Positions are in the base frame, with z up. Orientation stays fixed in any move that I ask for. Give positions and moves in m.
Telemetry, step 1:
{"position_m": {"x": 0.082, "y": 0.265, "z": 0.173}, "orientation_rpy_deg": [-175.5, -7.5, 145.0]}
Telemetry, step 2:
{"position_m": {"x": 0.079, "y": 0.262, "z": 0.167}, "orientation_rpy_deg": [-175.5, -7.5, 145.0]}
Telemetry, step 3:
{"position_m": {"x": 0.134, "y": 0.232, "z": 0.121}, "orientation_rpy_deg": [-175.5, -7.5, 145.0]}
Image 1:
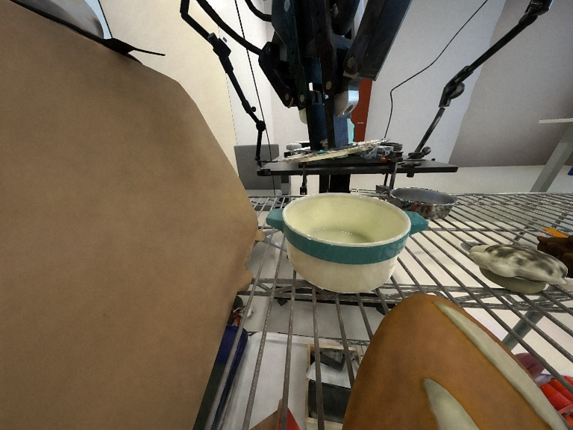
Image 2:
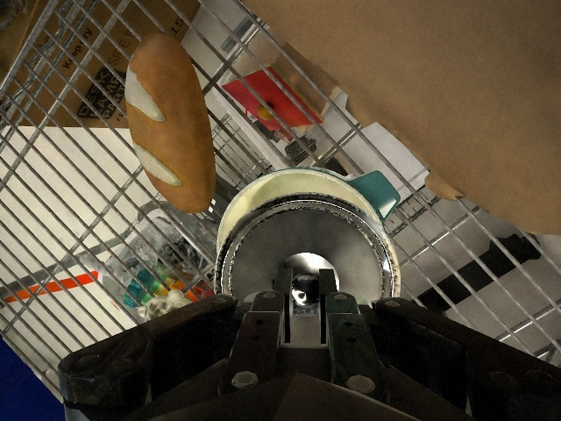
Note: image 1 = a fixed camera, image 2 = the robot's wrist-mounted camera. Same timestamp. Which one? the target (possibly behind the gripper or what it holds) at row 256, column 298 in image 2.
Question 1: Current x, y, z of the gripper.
{"x": 0.134, "y": 0.232, "z": 0.121}
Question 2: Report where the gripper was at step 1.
{"x": 0.082, "y": 0.265, "z": 0.173}
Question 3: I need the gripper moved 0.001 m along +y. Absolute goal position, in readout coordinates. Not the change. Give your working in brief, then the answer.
Now at {"x": 0.134, "y": 0.232, "z": 0.121}
Move by {"x": 0.000, "y": 0.001, "z": 0.000}
x: 0.134 + 0.000 = 0.134
y: 0.232 + 0.001 = 0.233
z: 0.121 + 0.000 = 0.121
=> {"x": 0.134, "y": 0.233, "z": 0.121}
